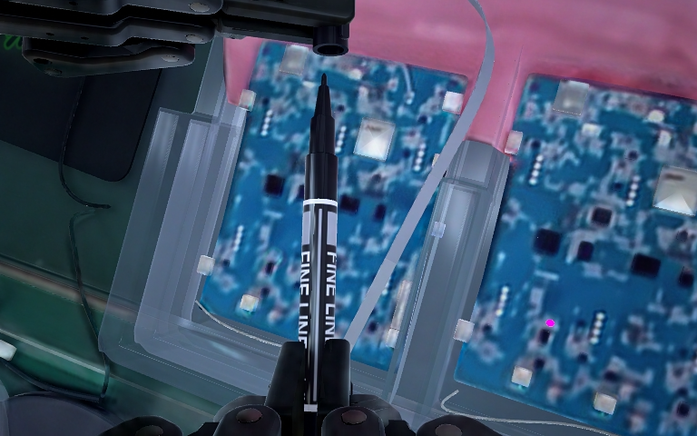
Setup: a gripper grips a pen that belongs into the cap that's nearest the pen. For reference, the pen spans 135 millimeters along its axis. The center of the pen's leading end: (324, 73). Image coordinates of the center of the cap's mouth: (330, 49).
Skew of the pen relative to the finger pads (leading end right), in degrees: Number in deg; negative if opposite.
1
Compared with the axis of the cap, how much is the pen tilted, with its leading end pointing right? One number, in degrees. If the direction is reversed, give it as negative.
0
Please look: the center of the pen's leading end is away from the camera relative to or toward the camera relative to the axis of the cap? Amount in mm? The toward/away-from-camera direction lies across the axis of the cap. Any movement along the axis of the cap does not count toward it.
Toward, 0.1 mm
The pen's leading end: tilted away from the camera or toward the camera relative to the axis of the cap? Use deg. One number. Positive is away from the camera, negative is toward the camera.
6
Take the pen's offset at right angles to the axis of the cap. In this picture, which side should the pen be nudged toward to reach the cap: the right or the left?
It should be nudged toward the right.
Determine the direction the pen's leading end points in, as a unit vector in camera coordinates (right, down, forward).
[0.02, -0.98, 0.19]
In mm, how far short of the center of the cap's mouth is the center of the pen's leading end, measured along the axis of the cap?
7.5 mm
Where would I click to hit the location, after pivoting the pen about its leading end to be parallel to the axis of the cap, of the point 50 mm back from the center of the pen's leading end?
(320, 239)
